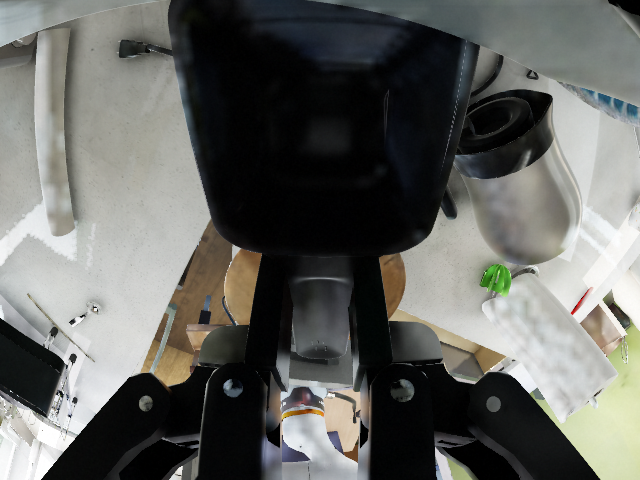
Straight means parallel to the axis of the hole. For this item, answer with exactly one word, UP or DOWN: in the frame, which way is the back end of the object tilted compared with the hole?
UP

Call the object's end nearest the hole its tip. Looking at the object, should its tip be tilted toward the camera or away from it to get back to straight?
toward

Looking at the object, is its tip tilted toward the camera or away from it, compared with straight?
away

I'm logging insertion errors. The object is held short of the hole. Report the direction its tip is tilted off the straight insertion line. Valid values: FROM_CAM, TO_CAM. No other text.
FROM_CAM

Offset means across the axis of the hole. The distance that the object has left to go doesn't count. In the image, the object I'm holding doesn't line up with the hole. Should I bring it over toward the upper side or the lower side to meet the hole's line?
upper
